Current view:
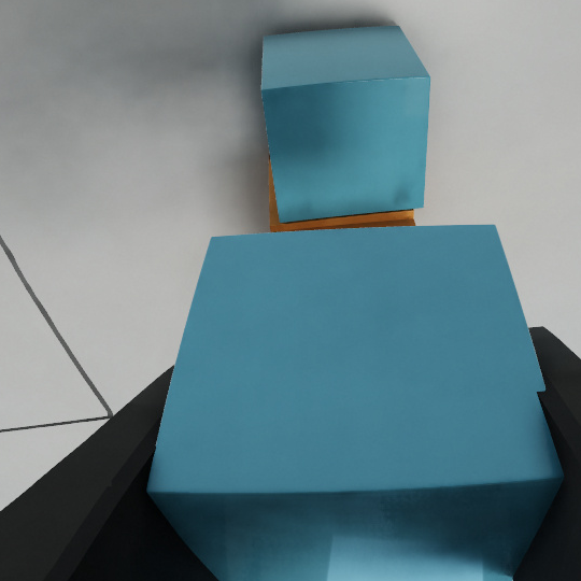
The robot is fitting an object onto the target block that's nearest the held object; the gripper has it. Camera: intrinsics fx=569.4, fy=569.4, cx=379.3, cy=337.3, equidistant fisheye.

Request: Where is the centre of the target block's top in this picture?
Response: (349,152)
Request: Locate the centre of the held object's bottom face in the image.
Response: (358,328)
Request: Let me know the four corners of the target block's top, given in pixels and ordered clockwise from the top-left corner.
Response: (259,89), (431,75), (424,209), (278,224)
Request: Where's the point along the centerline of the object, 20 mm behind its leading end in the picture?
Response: (360,432)
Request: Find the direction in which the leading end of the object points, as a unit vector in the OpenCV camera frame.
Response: [-0.04, -0.73, 0.69]
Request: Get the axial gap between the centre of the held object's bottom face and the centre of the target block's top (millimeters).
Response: 63.9 mm
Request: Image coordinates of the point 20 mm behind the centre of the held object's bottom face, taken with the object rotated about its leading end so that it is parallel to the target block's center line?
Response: (377,435)
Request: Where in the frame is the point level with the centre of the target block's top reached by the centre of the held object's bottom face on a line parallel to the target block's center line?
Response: (324,134)
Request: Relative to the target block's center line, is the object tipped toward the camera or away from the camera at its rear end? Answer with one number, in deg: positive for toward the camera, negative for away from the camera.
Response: +3.8
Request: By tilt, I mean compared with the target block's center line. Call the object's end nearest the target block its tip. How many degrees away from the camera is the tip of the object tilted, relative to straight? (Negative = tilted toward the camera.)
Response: 3.8°
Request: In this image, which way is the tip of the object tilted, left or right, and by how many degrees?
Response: Right, 6.4 degrees
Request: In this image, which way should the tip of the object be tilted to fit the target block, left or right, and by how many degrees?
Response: Left, 6.4 degrees
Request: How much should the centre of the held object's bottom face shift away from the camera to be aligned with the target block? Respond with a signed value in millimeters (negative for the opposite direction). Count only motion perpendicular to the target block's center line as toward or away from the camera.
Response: +6.7
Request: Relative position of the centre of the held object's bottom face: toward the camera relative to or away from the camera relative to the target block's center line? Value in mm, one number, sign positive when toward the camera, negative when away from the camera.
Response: +6.7
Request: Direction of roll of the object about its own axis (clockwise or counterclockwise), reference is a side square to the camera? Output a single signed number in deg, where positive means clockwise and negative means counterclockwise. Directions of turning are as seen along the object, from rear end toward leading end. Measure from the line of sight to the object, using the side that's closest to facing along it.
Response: -1.9
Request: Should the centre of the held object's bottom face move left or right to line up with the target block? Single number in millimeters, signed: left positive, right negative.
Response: -5.2
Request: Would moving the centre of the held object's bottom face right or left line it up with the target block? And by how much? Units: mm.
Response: right, 5.2 mm
